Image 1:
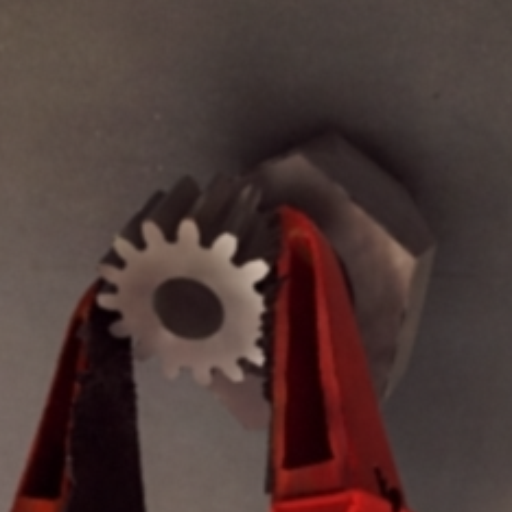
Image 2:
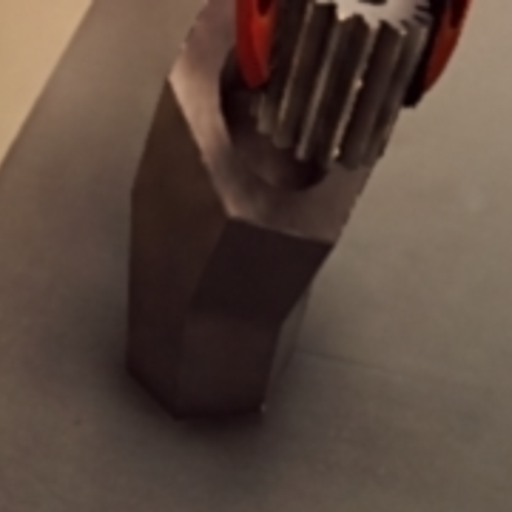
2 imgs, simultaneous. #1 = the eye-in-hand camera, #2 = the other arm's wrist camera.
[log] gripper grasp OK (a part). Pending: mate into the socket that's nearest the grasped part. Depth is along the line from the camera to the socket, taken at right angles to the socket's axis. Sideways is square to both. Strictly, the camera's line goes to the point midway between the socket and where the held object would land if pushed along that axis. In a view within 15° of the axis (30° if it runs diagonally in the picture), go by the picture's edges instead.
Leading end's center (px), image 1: (217, 252)
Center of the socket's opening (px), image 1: (273, 301)
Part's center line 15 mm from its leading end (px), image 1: (201, 284)
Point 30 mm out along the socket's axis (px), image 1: (216, 327)
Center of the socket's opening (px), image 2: (281, 113)
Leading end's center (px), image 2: (316, 131)
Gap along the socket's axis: 12 mm
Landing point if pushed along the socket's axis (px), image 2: (295, 172)
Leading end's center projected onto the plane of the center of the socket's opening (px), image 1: (239, 247)
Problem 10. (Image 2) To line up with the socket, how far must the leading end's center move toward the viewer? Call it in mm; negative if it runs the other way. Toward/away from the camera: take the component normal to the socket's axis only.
-12
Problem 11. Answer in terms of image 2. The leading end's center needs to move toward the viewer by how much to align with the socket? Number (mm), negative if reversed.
-12
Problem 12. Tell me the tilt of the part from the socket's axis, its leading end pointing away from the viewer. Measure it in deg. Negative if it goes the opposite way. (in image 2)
-19
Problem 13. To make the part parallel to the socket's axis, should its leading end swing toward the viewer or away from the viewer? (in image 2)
Away
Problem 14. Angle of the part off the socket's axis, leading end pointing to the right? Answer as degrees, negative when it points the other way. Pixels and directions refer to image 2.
16
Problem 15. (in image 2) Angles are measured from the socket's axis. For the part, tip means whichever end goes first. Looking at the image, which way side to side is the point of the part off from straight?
Right
